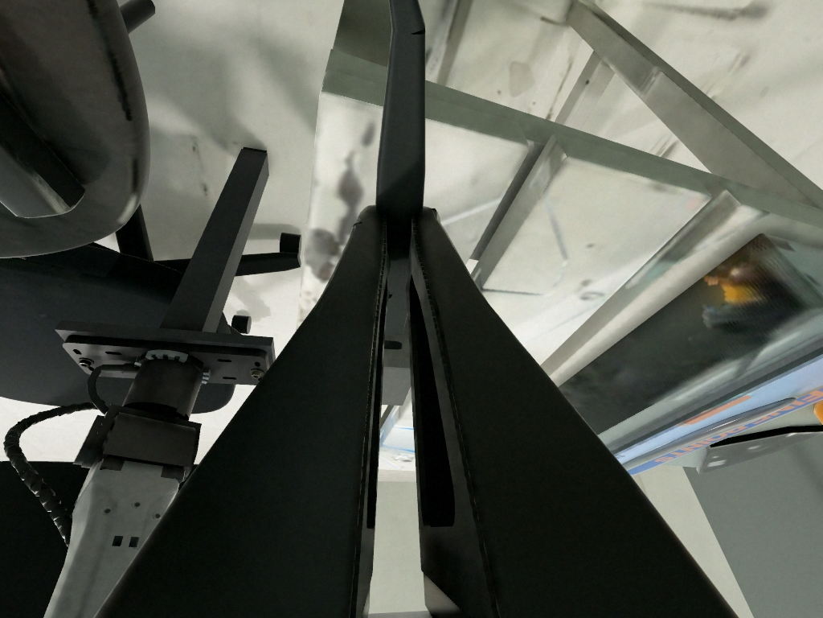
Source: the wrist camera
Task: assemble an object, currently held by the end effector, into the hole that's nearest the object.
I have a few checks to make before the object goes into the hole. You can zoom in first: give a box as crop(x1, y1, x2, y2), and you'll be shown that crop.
crop(320, 250, 460, 390)
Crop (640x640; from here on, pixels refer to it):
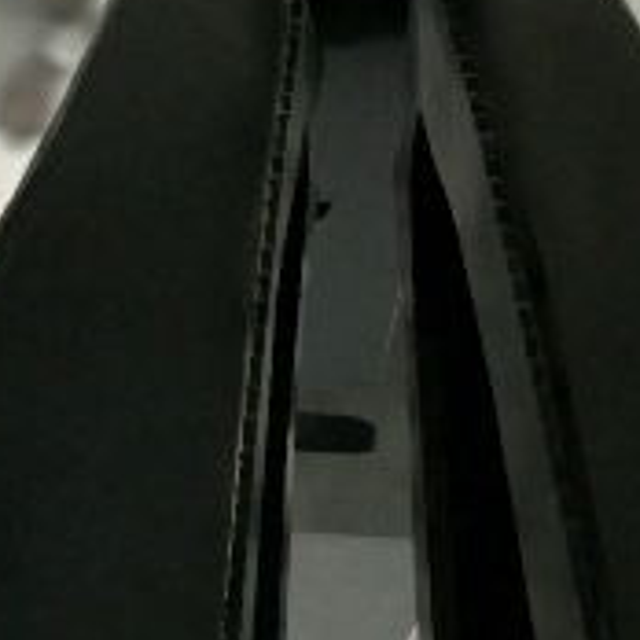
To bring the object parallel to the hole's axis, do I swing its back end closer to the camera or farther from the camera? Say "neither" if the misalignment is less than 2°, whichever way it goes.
Farther
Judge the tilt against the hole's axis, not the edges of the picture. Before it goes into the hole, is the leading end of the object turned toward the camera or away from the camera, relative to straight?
away
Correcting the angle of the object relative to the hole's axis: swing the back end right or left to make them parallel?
Right
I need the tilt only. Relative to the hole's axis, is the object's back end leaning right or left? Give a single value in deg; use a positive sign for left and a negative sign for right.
6
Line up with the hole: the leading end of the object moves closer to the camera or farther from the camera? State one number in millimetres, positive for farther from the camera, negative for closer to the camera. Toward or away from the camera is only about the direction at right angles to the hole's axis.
0
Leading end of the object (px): [332, 377]
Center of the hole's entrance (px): [313, 432]
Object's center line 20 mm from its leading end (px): [338, 233]
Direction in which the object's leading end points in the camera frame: [-0.06, 0.51, 0.86]
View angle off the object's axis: 27°
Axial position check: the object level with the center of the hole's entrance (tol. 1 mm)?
No
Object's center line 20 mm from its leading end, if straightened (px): [383, 196]
